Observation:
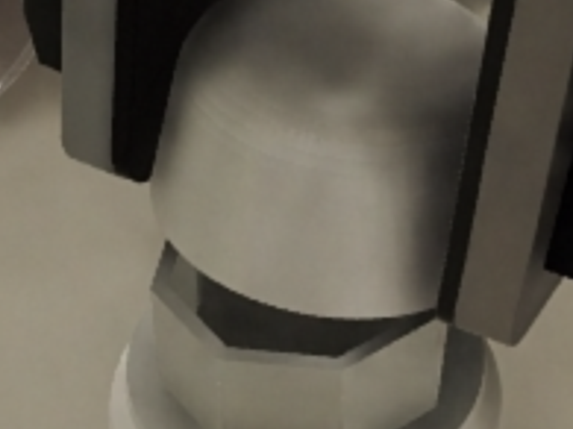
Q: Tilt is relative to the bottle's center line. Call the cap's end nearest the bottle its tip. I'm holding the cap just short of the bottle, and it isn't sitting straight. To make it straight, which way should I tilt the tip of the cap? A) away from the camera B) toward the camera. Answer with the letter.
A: A
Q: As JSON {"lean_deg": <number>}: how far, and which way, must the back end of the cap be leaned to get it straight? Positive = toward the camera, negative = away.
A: {"lean_deg": 3}
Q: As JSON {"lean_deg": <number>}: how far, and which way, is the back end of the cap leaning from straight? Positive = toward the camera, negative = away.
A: {"lean_deg": -3}
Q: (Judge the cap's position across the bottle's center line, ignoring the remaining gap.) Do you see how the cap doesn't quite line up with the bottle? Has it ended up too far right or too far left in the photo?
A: It's ended up too far right.
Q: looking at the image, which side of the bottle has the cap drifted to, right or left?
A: right
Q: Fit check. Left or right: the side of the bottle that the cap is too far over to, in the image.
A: Right
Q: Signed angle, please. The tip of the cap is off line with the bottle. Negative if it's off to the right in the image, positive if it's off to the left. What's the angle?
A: 7°
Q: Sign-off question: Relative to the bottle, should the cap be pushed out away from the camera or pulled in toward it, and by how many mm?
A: In toward the camera, 5.4 mm
